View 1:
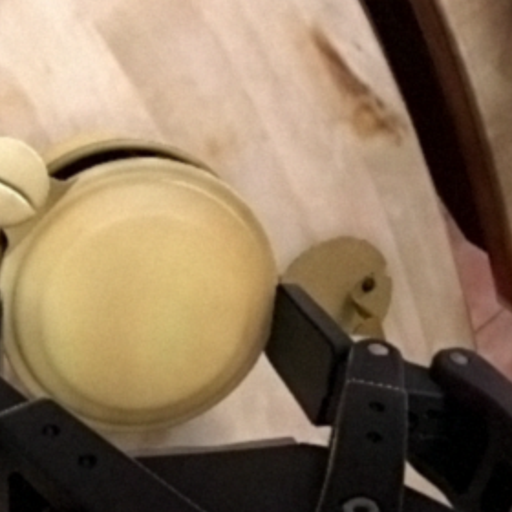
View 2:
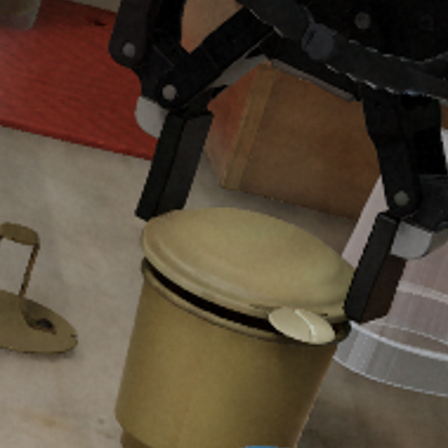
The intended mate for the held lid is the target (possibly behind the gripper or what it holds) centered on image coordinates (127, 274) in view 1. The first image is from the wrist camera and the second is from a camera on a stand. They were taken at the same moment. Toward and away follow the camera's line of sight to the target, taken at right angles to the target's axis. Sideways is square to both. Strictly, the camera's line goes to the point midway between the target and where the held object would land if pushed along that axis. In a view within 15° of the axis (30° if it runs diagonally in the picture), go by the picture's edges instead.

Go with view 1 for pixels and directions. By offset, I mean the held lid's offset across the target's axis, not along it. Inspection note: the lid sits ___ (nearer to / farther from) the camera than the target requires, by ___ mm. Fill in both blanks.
Farther from, 6.5 mm
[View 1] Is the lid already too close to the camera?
No
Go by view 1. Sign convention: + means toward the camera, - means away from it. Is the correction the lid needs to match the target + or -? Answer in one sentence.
The correction is +.
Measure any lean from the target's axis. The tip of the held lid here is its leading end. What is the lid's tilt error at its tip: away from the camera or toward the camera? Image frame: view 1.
The tip is off by 5° away from the camera.
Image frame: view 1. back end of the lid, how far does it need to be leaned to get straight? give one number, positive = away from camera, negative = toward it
+5°
